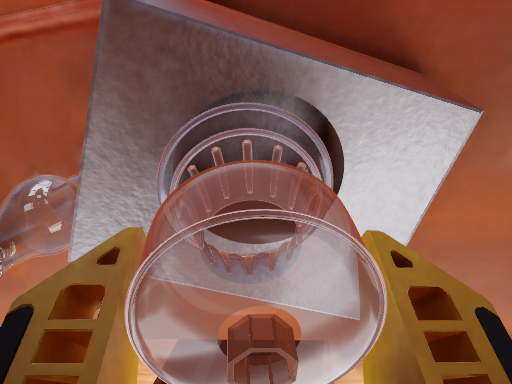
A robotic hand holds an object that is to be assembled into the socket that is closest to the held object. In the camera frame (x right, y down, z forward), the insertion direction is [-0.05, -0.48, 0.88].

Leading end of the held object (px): [245, 185]
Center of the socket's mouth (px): [259, 173]
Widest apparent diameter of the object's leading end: 173 px
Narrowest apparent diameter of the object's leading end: 152 px
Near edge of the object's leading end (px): [236, 101]
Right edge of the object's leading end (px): [331, 176]
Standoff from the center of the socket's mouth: 7.7 mm
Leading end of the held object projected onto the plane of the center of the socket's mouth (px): [245, 176]
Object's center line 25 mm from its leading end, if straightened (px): [247, 217]
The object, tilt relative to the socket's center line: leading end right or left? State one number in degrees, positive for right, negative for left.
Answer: -1
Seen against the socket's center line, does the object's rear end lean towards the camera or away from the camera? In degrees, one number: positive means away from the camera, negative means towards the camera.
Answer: 1
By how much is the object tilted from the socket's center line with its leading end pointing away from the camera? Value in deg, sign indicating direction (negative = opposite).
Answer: -1
